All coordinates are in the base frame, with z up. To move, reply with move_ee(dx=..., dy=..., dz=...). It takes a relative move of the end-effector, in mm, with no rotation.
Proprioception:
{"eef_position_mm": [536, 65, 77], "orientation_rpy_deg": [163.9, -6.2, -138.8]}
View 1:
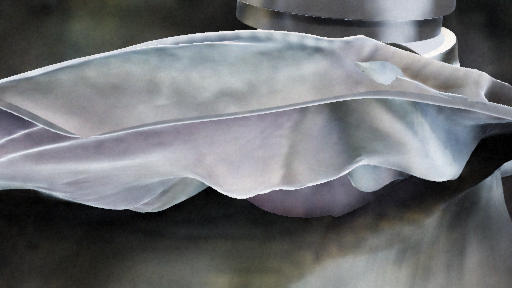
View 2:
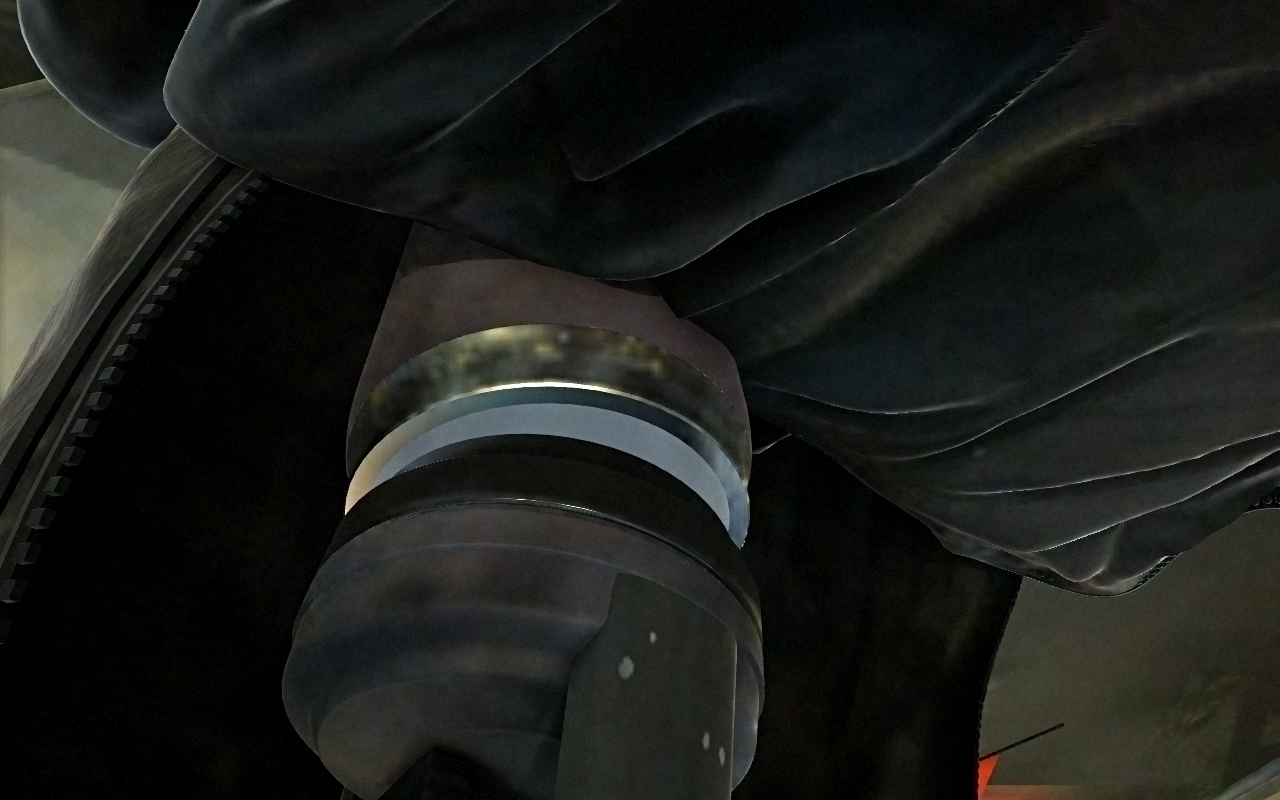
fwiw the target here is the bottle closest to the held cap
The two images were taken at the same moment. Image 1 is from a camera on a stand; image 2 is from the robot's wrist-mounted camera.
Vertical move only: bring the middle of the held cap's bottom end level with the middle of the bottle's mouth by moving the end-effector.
move_ee(dx=0, dy=0, dz=-7)
